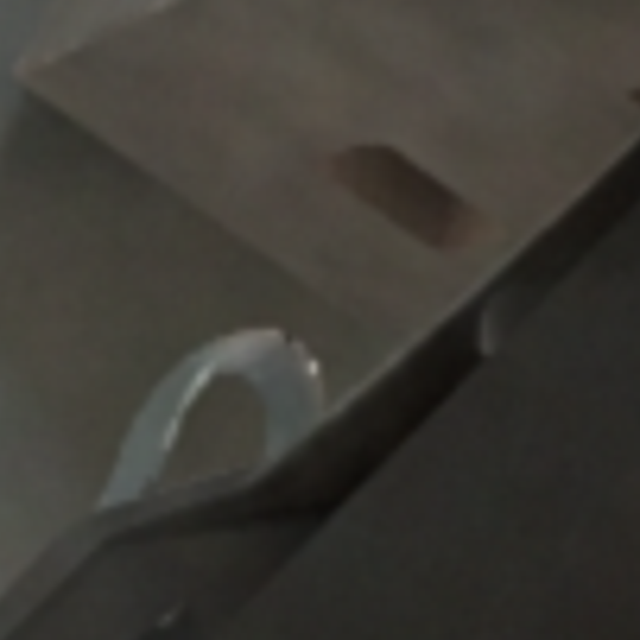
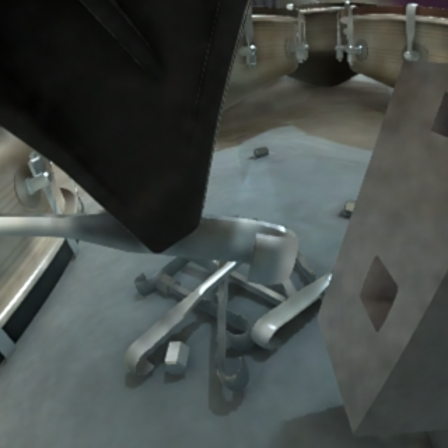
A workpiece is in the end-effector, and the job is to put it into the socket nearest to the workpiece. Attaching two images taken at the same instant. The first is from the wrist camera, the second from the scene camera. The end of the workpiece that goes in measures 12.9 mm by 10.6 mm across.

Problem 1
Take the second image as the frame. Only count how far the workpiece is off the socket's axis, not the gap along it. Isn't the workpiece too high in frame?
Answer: Yes

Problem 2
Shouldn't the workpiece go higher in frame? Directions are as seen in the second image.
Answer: No

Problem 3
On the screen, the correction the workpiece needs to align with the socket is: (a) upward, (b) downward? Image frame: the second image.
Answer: (b) downward

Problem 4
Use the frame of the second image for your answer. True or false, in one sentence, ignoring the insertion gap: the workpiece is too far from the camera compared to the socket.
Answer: True, it is too far from the camera.

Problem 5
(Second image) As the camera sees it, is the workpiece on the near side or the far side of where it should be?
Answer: the far side

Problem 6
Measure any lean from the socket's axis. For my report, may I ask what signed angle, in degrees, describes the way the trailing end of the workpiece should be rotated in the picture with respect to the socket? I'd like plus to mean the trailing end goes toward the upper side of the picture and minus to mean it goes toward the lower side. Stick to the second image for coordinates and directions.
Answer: -3°
